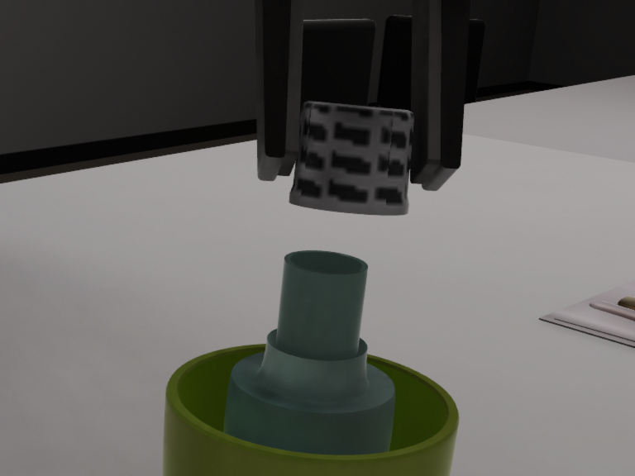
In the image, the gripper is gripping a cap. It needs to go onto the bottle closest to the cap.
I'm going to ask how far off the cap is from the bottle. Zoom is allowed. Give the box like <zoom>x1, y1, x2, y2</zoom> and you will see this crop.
<zoom>190, 50, 500, 360</zoom>
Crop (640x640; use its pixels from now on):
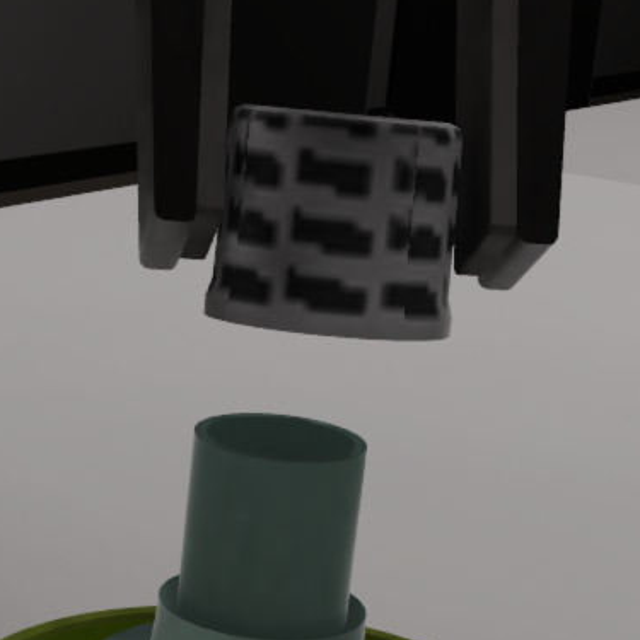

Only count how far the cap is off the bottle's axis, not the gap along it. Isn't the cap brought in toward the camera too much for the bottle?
Yes

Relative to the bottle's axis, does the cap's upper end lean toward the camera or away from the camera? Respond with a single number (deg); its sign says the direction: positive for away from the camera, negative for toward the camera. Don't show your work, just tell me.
7

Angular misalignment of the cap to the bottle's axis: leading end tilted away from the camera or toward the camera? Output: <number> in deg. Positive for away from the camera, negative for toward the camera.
-7

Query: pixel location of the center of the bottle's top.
[280, 436]

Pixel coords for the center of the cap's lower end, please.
[326, 323]

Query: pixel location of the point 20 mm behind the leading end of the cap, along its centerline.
[344, 143]

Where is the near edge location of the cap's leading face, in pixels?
[326, 336]

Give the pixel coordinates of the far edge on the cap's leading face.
[327, 312]

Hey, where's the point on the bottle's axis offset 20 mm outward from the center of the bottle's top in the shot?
[298, 266]

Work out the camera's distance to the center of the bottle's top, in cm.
25.7 cm

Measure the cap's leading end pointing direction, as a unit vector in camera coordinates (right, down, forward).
[-0.09, 0.99, 0.13]

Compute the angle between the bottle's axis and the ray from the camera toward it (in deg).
75 degrees

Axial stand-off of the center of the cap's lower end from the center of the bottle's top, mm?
15.0 mm

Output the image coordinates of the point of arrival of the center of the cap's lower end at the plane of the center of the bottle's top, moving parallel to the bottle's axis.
[312, 453]
